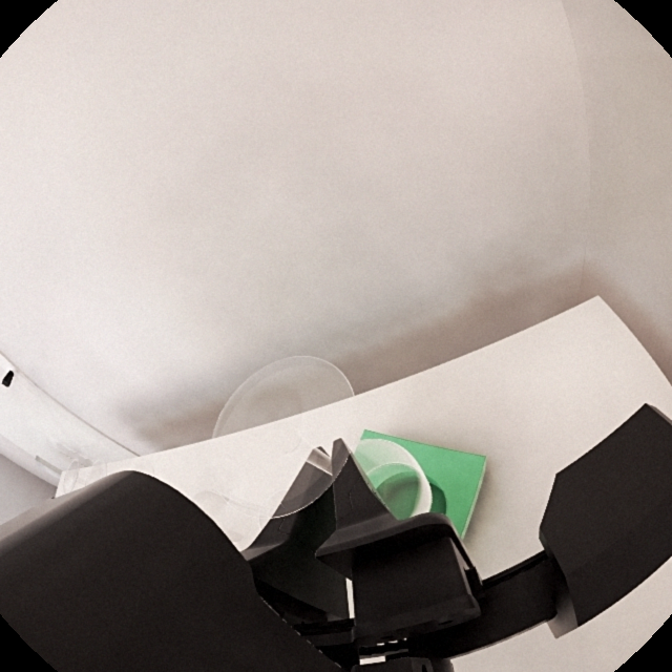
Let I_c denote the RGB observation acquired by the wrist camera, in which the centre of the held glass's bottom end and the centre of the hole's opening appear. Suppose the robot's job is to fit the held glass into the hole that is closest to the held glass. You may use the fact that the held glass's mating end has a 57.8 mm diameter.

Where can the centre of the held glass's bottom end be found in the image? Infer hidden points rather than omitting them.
[392, 500]
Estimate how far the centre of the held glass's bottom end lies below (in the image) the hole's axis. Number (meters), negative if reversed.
-0.0030
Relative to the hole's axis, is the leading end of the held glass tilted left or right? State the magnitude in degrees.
Right, 1°
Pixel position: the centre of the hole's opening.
[406, 508]
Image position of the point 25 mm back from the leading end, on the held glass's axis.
[380, 494]
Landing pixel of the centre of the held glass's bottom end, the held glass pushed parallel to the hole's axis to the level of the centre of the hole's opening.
[400, 505]
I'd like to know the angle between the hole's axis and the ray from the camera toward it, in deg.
15°
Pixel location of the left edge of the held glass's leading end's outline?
[354, 505]
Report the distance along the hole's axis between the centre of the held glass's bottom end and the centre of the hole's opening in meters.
Unclear from nearly end-on: about 0.0150 to 0.0390 m. A look from the side would help.
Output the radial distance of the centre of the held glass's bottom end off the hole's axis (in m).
0.0053 m
